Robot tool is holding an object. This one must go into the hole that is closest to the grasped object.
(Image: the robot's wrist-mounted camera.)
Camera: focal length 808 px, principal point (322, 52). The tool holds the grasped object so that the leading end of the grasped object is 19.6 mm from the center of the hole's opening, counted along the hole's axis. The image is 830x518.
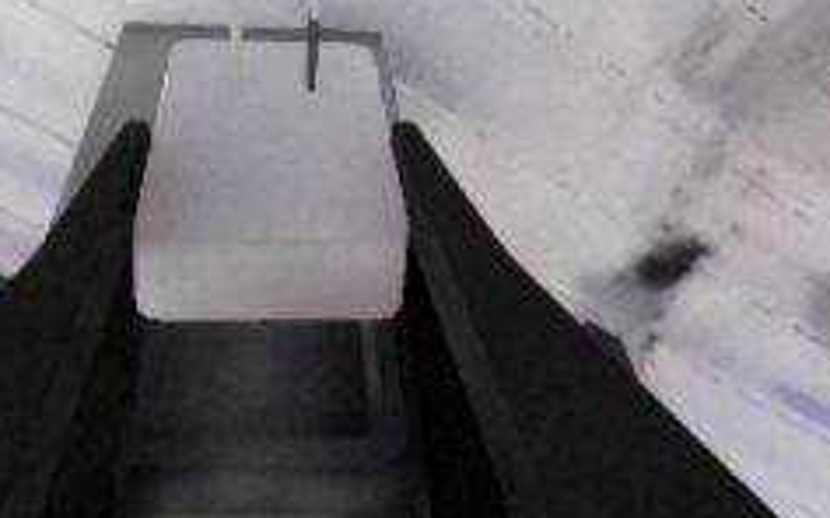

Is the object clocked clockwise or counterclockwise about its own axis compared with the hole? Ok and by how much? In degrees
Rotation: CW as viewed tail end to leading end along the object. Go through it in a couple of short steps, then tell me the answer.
Across its leading end, its midline runs from (156, 192) to (382, 195)
Matched to the hole, that would run from (156, 191) to (383, 196)
So it's rolled about 1° counterclockwise
So: 1 degree counterclockwise

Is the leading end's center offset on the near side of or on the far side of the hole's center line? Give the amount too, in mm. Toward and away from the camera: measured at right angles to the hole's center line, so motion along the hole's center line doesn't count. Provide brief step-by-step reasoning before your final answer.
Leading end at (270, 194), hole at (252, 287)
Gap along the axis ≈ 19.6 mm
Pushed straight in, it lands at (266, 278)
Its miss has a component of 9.2 px to the far side
Scale that way ≈ 4.22 px/mm
Offset = 9.2 / 4.22 = 2.2 mm
So: 2.2 mm to the far side

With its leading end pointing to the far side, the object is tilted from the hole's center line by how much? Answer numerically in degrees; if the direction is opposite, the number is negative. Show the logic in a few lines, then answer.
If it were straight, the object would be seen about 50° from end-on
It's seen about 50° from end-on
Its tail end leans 50 - 50 = 0°
So: 0

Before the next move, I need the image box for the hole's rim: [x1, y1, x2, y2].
[101, 179, 385, 437]

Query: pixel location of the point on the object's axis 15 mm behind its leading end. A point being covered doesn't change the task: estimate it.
(273, 120)

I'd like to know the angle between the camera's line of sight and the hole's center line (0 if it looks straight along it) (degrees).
43

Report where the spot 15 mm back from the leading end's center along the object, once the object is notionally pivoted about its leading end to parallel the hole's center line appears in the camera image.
(274, 120)

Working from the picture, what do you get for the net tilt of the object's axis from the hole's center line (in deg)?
1
